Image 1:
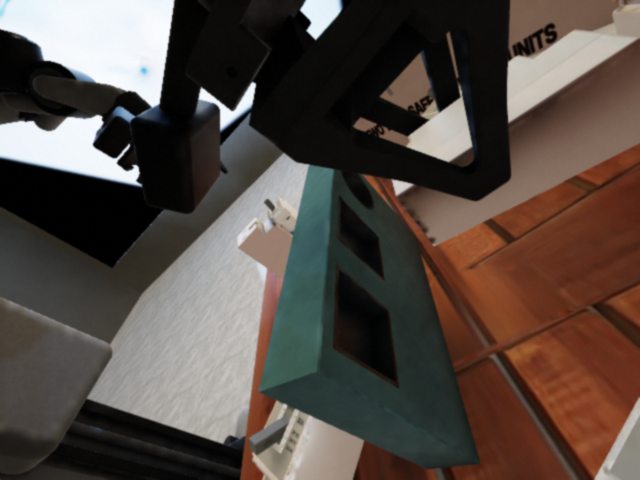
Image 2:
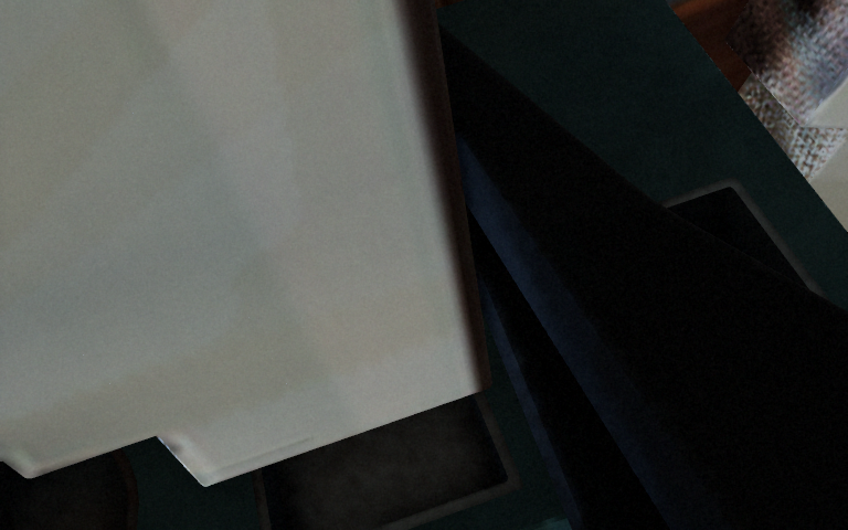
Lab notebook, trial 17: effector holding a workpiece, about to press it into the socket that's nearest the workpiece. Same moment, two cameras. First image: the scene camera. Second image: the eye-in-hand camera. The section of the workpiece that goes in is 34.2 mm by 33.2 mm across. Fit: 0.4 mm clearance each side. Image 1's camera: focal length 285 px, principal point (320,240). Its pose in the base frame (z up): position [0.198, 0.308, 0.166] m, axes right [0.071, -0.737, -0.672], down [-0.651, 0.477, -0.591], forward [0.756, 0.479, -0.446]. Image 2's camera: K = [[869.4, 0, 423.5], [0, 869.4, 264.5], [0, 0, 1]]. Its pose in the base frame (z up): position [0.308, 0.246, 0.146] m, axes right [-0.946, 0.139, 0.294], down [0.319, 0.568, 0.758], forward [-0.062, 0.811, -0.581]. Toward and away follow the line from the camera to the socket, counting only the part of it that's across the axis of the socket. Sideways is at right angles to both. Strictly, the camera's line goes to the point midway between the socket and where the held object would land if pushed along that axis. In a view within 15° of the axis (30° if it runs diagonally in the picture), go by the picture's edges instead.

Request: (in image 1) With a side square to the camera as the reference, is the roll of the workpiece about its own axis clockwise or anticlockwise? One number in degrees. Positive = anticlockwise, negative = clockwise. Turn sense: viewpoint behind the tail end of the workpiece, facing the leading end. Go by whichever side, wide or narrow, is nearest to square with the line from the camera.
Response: 34

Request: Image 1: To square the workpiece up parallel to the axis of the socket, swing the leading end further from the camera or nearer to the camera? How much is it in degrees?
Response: 0°

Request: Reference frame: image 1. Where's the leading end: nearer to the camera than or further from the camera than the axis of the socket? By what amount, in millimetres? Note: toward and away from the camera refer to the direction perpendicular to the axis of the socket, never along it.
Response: 1.1 mm nearer

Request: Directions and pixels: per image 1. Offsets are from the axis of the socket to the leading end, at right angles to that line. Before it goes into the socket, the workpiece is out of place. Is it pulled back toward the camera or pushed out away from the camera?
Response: Pulled back

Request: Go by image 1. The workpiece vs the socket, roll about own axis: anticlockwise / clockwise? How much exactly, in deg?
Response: 0°
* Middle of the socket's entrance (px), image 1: (361,237)
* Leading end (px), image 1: (409,204)
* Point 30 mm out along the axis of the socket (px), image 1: (410,207)
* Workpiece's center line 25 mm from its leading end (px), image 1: (459,174)
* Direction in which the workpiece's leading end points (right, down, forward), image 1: [-0.74, 0.47, 0.48]
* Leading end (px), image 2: (317,318)
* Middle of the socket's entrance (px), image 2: (362,413)
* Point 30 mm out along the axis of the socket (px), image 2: (314,308)
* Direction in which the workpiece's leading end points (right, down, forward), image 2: [0.14, 0.57, 0.81]
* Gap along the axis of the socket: 30.3 mm
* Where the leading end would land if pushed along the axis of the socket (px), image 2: (365,424)
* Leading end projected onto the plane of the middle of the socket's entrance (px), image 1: (358,235)
